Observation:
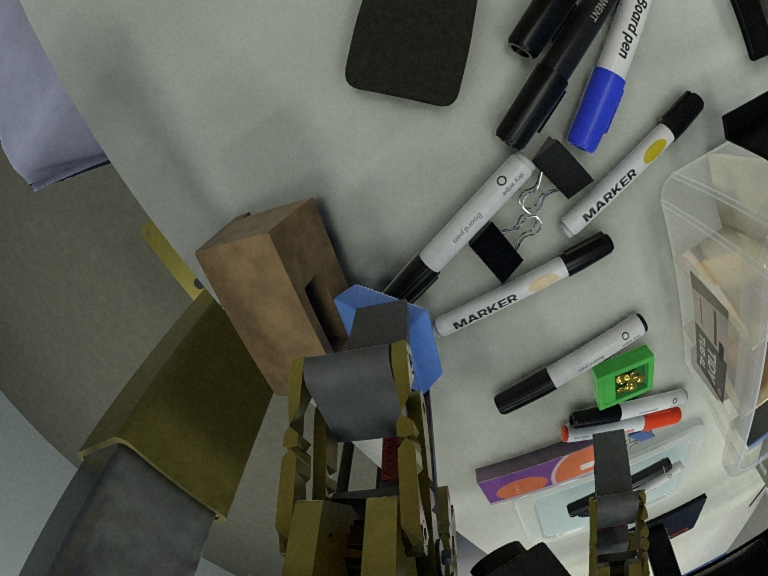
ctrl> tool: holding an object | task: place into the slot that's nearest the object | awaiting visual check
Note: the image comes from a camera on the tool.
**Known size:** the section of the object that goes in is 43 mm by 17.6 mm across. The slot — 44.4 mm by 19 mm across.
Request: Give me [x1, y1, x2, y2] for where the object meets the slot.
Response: [260, 170, 490, 400]
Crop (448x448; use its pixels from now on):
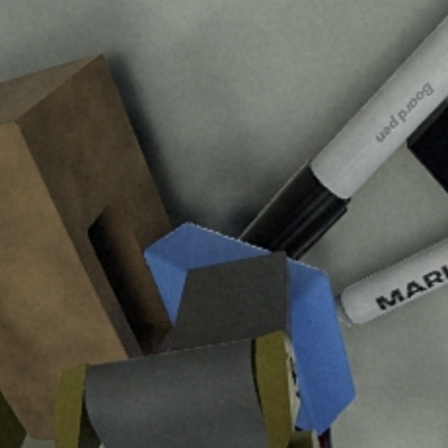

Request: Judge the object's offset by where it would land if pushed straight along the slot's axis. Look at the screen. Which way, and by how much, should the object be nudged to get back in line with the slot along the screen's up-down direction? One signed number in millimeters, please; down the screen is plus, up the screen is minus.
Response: -5.0 mm

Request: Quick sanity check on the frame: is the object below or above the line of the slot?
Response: Below

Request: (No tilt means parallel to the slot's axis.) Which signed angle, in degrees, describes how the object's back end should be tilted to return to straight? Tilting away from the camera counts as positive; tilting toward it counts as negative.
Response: +24°

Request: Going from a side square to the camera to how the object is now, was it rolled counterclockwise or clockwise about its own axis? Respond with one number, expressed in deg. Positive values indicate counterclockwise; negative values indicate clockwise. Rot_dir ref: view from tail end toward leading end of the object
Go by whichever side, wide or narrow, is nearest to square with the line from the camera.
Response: -35

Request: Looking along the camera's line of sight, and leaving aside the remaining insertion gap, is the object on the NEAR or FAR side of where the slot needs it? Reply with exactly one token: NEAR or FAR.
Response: FAR

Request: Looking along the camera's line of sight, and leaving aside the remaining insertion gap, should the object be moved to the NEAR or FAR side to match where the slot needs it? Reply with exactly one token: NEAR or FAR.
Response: NEAR
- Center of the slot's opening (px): (132, 281)
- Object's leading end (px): (186, 295)
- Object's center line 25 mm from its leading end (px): (243, 322)
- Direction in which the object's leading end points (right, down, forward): [-0.66, -0.23, 0.71]
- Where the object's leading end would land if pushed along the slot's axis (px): (166, 296)
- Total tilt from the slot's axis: 30 deg
